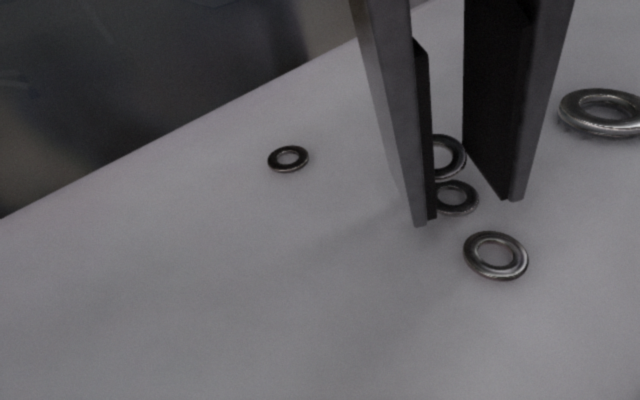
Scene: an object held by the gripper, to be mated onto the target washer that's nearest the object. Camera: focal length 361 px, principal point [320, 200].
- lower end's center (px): [436, 158]
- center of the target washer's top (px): [451, 195]
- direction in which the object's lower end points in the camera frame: [0.22, 0.49, 0.85]
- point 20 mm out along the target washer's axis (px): [459, 152]
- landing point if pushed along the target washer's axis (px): [431, 197]
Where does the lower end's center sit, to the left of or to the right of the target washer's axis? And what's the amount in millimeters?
left, 7 mm
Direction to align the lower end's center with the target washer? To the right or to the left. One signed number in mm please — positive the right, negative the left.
7
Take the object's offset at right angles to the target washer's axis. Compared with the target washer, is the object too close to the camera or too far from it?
Too close
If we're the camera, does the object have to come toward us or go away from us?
away from us
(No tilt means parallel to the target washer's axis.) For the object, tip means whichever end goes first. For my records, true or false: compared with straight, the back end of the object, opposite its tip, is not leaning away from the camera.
True
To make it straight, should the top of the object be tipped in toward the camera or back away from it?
It should be tipped 18 degrees back away from the camera.
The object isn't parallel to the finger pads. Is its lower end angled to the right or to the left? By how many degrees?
Unclear from this view: somewhere between 29° left and 11° right. I'd look again from closer, or from another side.
